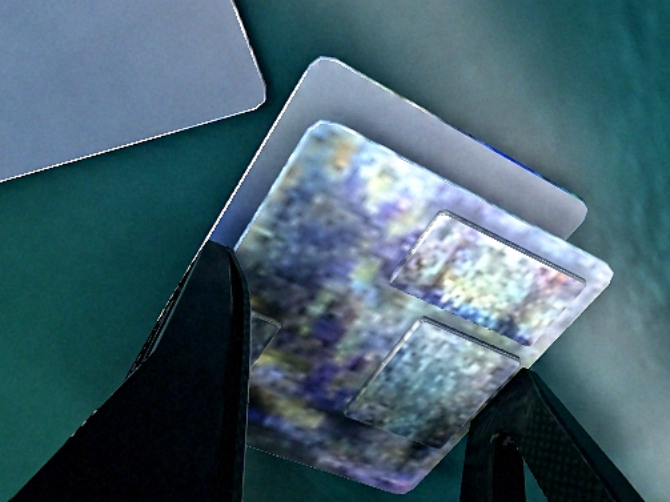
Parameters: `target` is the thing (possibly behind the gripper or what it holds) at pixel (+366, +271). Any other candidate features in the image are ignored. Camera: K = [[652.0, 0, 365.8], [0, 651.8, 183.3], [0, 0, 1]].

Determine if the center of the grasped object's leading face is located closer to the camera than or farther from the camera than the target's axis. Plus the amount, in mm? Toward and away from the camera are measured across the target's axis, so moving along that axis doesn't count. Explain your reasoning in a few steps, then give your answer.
Leading end at (369, 339), target at (366, 271)
Gap along the axis ≈ 13.6 mm
Pushed straight on, it lands at (365, 289)
Its miss has a component of 17.5 px farther from the camera
Scale that way ≈ 4.17 px/mm
Offset = 17.5 / 4.17 = 4.2 mm
Answer: Farther, 4.2 mm
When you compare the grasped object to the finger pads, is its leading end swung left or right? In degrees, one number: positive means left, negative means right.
0
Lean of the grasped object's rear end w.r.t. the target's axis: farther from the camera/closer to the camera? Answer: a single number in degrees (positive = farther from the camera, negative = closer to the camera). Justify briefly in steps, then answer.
If it were straight, the grasped object would be seen about 43° from end-on
It's seen about 44° from end-on
Its rear end leans 44 - 43 = 1° farther from the camera, so its leading end points closer to the camera
Answer: 1
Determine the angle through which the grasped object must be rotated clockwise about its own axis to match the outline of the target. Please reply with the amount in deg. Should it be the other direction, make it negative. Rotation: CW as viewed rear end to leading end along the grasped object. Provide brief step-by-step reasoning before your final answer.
Across its leading end, its midline runs from (215, 276) to (500, 392)
Matched to the target, that would run from (215, 277) to (501, 391)
So it's rolled about 0°
Answer: 0
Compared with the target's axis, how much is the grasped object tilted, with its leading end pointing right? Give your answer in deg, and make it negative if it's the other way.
-1
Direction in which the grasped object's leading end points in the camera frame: [-0.08, -0.50, 0.86]
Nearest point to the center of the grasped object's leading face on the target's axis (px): (370, 320)
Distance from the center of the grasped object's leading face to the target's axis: 4.2 mm
